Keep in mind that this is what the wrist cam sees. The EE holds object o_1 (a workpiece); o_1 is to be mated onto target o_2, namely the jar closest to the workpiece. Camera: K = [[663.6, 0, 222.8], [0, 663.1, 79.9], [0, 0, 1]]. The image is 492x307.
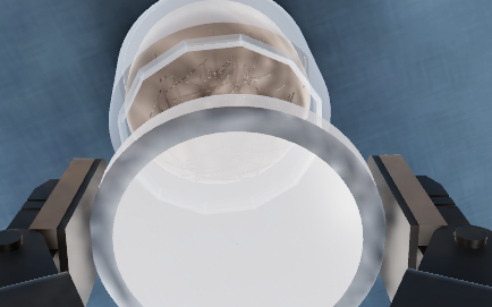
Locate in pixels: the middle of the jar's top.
(222, 134)
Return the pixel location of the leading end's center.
(237, 225)
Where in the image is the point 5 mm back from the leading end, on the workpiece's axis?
(237, 238)
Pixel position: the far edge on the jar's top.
(233, 214)
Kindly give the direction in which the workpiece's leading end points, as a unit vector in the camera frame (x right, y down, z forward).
[0.02, -0.36, 0.93]
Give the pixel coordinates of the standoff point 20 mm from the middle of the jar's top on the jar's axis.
(228, 180)
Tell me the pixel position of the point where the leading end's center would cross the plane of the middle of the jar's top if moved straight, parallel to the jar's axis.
(224, 131)
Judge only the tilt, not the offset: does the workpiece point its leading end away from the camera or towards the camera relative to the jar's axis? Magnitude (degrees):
8 deg away
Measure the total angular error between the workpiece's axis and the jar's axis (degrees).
9
